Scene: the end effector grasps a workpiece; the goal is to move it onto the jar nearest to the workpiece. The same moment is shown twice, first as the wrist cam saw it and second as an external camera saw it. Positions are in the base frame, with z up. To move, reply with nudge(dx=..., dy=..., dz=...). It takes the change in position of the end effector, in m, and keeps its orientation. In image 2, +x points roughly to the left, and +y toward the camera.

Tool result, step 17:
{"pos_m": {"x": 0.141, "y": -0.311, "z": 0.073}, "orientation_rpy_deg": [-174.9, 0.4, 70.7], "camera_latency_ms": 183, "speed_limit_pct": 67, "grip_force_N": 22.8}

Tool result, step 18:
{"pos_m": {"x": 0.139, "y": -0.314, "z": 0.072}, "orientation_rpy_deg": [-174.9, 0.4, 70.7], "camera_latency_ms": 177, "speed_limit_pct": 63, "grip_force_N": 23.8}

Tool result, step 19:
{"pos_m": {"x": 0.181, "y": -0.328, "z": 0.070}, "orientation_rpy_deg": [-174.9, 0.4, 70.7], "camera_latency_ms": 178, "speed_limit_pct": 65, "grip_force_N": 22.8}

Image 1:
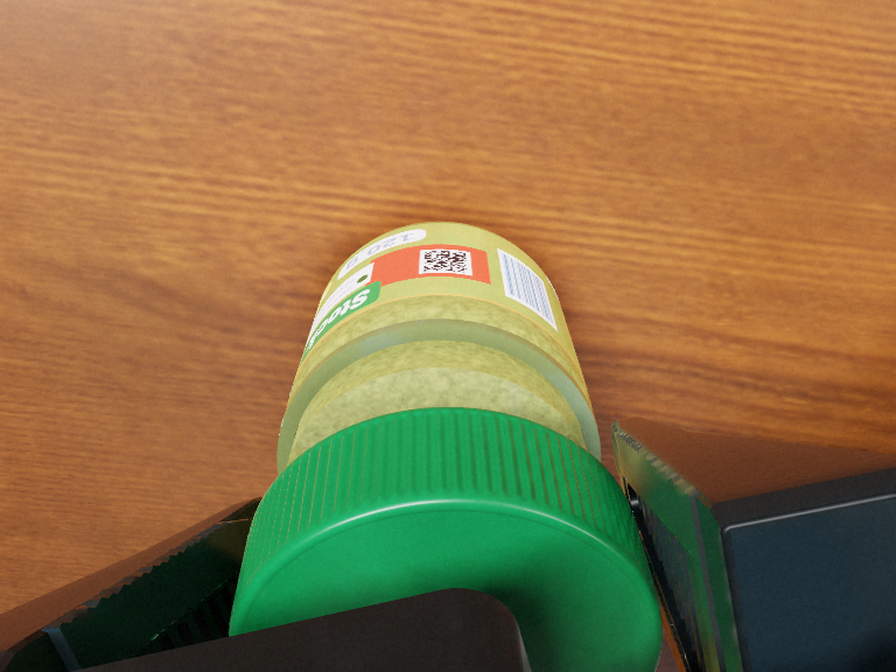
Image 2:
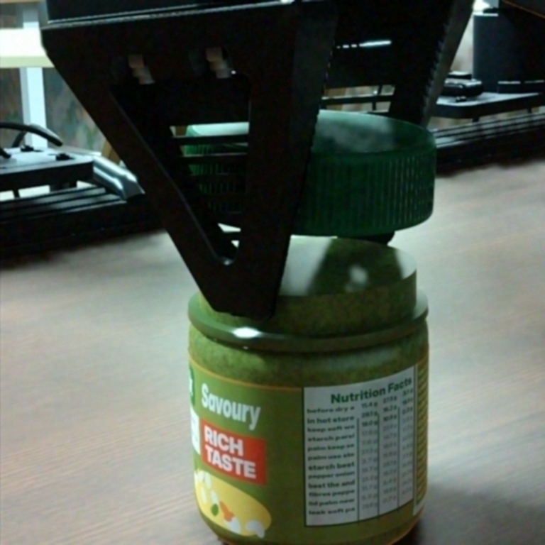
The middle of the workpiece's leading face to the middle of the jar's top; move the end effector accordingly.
nudge(dx=0.000, dy=0.001, dz=-0.016)
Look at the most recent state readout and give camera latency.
178 ms
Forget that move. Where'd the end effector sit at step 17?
{"x": 0.141, "y": -0.311, "z": 0.073}
